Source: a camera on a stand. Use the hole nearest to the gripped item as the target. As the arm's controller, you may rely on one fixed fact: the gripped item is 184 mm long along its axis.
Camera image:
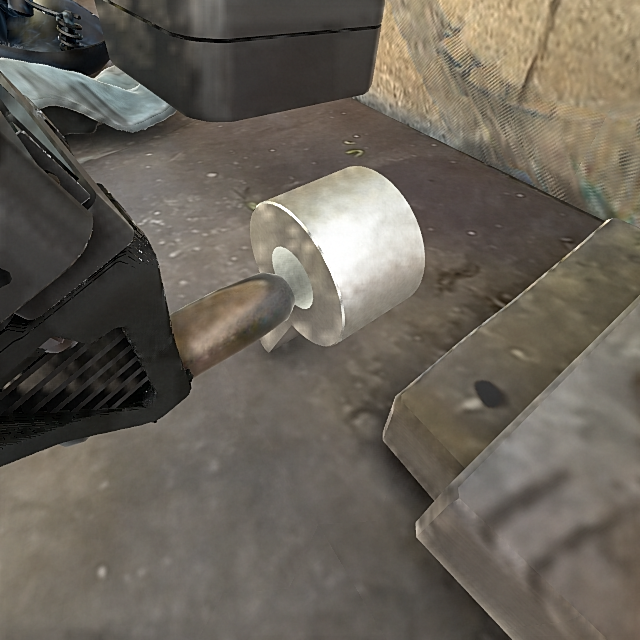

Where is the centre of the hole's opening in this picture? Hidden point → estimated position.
(291, 279)
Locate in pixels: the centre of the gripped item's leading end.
(286, 290)
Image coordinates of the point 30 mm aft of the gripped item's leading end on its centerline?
(217, 327)
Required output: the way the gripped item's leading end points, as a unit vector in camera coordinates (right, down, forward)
[0.78, -0.47, 0.41]
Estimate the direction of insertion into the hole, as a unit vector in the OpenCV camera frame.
[0.78, -0.47, 0.41]
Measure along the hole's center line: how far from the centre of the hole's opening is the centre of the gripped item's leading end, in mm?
2 mm
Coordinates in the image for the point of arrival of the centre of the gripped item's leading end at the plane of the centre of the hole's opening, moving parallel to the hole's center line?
(289, 288)
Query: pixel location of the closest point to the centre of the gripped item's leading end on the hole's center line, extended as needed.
(288, 281)
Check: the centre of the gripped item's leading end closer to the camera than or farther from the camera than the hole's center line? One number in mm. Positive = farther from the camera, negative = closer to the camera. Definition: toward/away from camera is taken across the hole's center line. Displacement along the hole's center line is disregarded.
6
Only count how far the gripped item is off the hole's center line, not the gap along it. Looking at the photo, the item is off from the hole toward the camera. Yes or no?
No
